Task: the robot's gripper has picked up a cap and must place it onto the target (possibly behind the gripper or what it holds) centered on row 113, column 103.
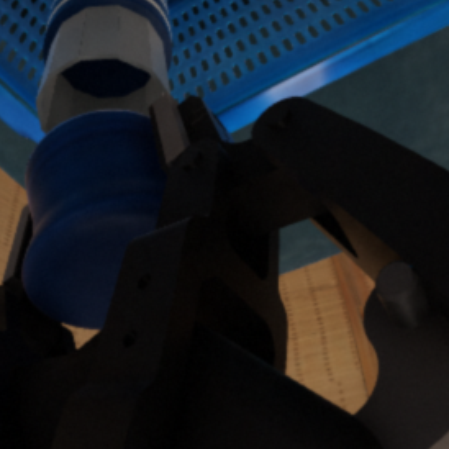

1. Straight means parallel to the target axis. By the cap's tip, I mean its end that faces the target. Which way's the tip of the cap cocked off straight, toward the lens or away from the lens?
Away
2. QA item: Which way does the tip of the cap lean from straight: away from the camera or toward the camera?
The tip leans 5° away from the camera.
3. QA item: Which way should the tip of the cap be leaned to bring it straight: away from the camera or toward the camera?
The tip should be leaned 5° toward the camera.
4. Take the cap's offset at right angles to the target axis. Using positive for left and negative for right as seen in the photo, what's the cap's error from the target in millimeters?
-1.4 mm
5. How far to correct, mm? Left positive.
1.4 mm
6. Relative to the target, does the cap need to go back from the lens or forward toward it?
Forward toward the lens, 13.0 mm.
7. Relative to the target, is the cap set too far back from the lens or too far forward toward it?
Too far back from the lens, 13.0 mm.
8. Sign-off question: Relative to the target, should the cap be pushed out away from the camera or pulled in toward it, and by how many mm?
In toward the camera, 13.0 mm
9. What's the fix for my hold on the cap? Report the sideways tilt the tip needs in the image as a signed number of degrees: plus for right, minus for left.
10°
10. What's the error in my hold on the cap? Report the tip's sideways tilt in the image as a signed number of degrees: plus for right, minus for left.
-10°
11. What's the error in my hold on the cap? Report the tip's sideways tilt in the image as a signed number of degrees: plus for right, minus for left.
-10°
